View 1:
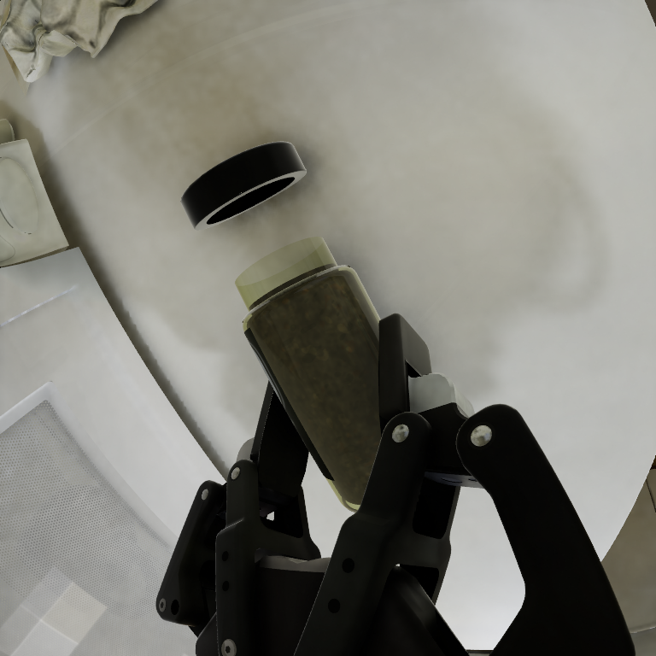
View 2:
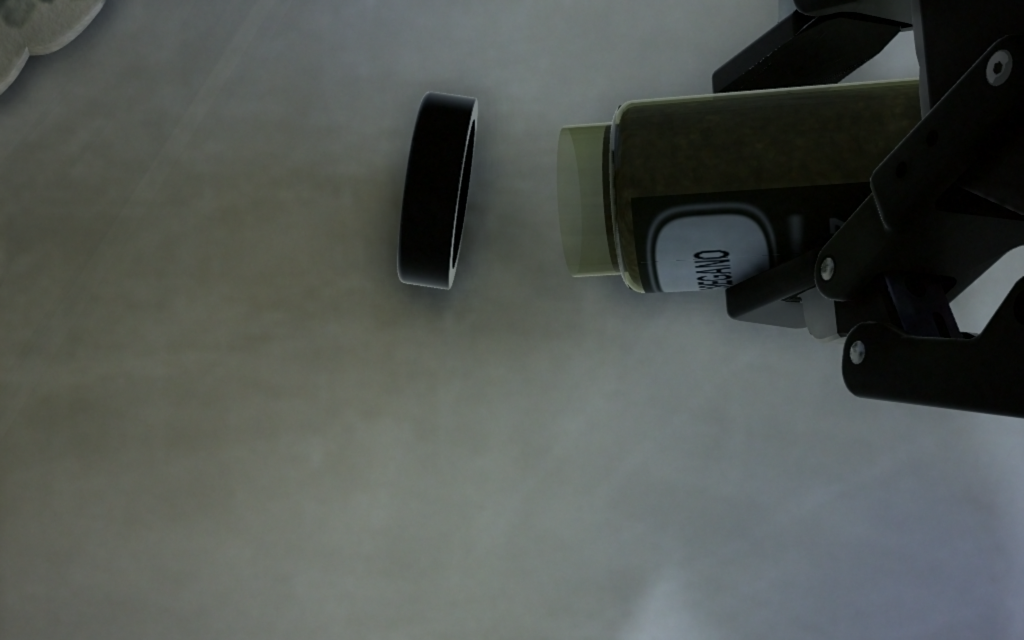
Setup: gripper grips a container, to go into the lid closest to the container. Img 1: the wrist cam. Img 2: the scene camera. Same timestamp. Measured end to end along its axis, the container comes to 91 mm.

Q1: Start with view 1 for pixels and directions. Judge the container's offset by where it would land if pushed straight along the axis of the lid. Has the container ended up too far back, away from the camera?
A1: No

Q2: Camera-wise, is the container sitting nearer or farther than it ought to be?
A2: nearer

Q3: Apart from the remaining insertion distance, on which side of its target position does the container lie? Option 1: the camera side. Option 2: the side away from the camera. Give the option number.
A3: 1

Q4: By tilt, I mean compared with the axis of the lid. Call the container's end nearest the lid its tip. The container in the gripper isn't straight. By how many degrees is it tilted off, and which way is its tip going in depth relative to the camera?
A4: 15.5°, tip away from the camera

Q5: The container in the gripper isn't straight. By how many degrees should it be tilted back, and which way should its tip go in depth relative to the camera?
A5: 15.5°, tip toward the camera

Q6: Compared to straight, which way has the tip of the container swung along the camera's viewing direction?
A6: Away from the camera

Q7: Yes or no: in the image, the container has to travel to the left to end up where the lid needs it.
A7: No

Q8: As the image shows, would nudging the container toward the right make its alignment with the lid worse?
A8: No

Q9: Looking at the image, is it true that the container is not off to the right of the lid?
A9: Yes
